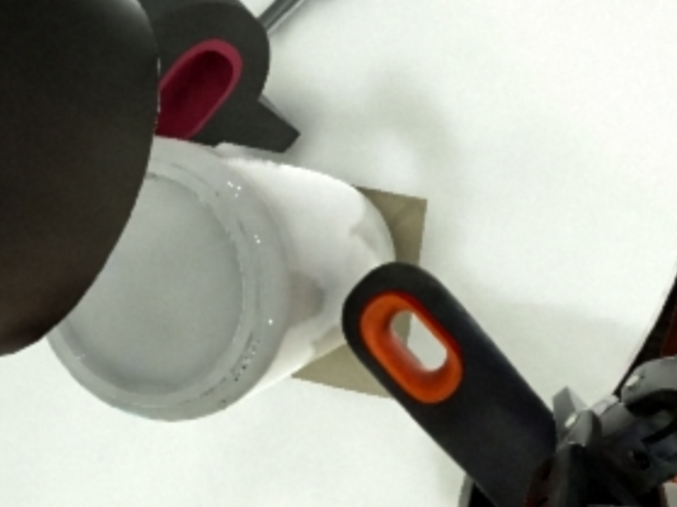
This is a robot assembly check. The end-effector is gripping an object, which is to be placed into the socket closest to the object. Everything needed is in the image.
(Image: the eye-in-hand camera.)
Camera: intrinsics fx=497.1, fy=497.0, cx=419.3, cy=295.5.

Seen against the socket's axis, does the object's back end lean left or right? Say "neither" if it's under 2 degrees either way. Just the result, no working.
neither
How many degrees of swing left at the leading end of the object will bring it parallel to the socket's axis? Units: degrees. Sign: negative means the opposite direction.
-1.4
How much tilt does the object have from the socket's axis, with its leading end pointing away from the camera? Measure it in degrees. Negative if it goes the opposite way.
+0.4
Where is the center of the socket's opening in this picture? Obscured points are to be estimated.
(188, 99)
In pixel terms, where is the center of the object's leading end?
(360, 280)
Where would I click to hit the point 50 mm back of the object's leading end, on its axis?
(465, 386)
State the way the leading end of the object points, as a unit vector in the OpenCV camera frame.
[-0.70, -0.71, 0.04]
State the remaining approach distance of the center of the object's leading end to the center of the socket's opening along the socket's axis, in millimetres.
87.2 mm
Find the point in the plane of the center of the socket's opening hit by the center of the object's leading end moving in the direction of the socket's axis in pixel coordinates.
(187, 96)
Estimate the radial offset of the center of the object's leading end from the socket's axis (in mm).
1.8 mm
